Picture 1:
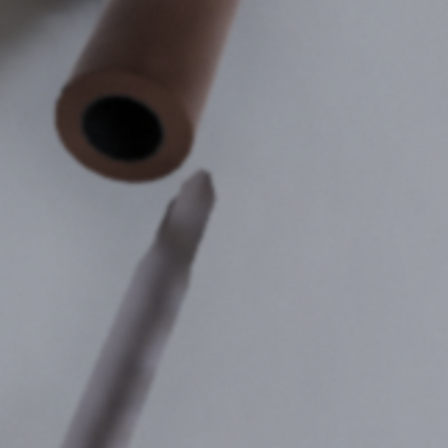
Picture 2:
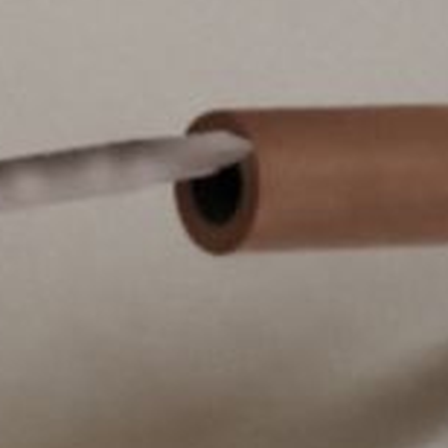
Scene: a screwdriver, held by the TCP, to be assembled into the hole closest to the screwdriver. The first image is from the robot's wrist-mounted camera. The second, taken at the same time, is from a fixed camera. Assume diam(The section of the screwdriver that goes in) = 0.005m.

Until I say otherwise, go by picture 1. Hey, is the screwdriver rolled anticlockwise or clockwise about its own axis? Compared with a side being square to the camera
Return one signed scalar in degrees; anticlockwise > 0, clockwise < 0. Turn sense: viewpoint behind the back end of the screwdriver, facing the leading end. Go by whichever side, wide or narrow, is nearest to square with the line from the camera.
-8
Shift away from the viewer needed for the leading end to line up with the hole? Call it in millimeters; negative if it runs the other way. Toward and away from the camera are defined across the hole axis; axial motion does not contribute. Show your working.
Picture 1: leading end at [204, 172], hole at [121, 129]
Picture 2: leading end at [250, 147], hole at [216, 183]
Let g be the gap along the axis, d the offset away from picture 1's camera, and s the offset to the right in picture 1
s ≈ 8.9 mm
In picture 1 it looks 1.0 mm out along the axis: 0.65 g + 0.76 d - 0.04 s = 1.0
In picture 2 it looks -3.3 mm out along the axis: 0.8 g - 0.23 d - 0.55 s = -3.3
Solving: g = 2.0 mm, d = 0.1 mm
Final answer: -0.1
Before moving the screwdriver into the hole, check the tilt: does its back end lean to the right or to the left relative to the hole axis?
left
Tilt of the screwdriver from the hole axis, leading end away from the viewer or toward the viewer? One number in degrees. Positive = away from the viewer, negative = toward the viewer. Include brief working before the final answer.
If it were straight, the screwdriver would be seen about 41° from end-on
It's seen about 47° from end-on
Its back end leans 47 - 41 = 6° away from the viewer, so its leading end points toward the viewer
Final answer: -6
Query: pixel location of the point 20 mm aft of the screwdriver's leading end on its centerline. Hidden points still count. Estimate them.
[141, 327]
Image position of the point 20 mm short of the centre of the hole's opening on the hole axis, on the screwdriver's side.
[66, 266]
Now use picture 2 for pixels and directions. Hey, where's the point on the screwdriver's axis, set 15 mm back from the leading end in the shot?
[124, 167]
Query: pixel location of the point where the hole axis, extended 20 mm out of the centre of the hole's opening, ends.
[48, 188]
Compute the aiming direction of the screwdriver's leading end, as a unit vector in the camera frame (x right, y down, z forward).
[0.81, -0.14, 0.57]
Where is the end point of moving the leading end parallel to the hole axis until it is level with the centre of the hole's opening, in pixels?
[266, 146]
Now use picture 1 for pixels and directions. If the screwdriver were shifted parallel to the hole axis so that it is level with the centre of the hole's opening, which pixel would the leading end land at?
[208, 159]
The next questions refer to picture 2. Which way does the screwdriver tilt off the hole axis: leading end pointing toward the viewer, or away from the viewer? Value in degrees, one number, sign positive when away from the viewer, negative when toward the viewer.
-1
